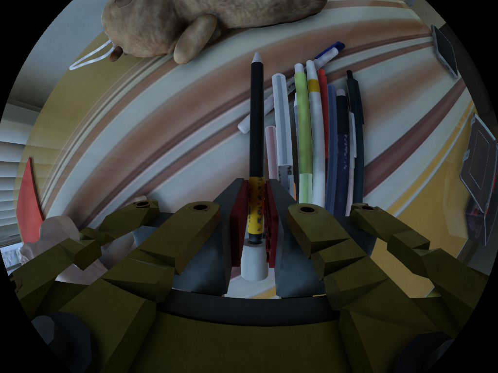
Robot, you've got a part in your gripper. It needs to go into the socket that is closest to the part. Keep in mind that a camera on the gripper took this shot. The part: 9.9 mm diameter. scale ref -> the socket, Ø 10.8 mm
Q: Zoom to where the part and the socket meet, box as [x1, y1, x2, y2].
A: [220, 160, 320, 260]
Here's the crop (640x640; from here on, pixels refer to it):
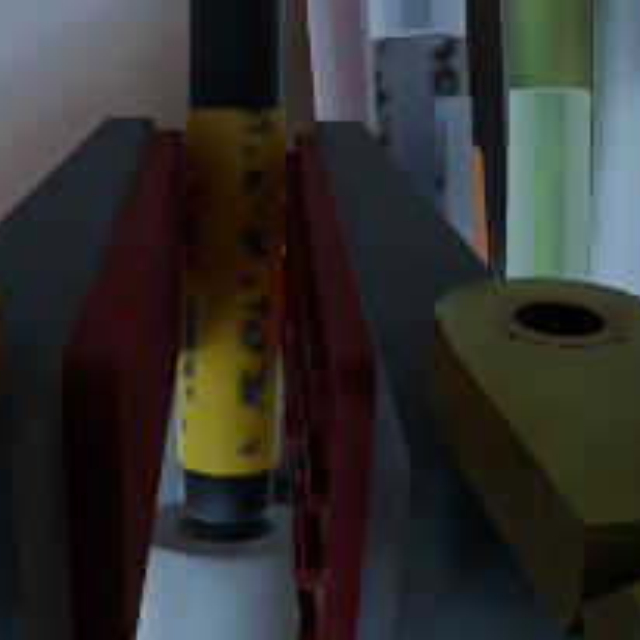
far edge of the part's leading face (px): [226, 497]
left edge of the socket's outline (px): [174, 525]
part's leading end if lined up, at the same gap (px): [224, 485]
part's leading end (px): [226, 511]
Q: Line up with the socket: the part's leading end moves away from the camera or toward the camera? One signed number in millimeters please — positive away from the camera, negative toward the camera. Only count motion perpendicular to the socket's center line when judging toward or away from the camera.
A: 8.9
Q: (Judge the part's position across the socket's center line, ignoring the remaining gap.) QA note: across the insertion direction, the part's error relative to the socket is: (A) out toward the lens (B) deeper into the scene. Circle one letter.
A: A
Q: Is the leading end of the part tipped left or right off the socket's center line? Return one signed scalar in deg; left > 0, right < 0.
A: 1
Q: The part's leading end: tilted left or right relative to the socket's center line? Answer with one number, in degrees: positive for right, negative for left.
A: -1
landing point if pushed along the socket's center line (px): [226, 554]
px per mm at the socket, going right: 9.1
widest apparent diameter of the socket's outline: 99 px
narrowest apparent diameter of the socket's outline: 33 px
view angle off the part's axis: 71°
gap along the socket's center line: 4.7 mm
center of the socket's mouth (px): [224, 525]
